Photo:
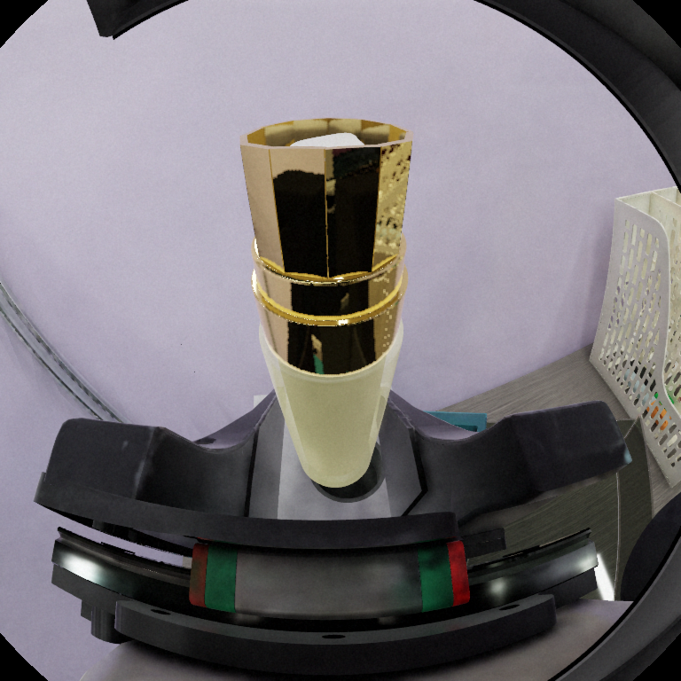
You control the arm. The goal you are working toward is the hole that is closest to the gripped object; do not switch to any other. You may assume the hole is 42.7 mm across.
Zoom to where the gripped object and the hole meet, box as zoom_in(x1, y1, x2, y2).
zoom_in(170, 250, 490, 570)
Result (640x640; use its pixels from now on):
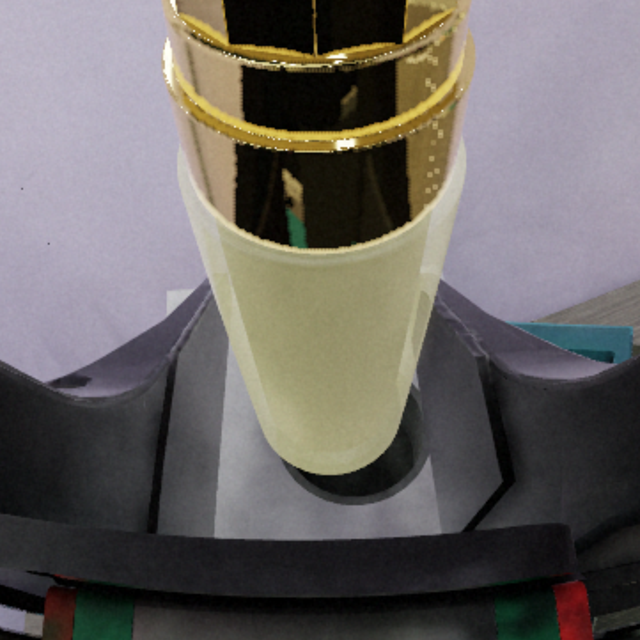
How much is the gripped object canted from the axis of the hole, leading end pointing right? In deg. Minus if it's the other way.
-1
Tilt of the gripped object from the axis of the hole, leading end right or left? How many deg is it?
left, 1 deg
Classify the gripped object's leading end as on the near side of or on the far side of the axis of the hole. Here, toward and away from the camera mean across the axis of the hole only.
far side
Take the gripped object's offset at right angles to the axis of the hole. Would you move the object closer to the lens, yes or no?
Yes
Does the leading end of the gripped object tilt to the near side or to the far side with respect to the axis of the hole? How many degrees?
far side, 1 deg
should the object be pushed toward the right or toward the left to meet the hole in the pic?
toward the right
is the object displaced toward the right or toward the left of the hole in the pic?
toward the left
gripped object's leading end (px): (330, 408)
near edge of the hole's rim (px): (356, 496)
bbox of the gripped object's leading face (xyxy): [259, 345, 400, 475]
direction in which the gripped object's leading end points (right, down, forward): [0.00, 0.65, 0.76]
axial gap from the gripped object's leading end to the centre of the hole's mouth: 9.1 mm
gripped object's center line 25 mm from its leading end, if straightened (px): (327, 376)
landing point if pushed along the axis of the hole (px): (330, 418)
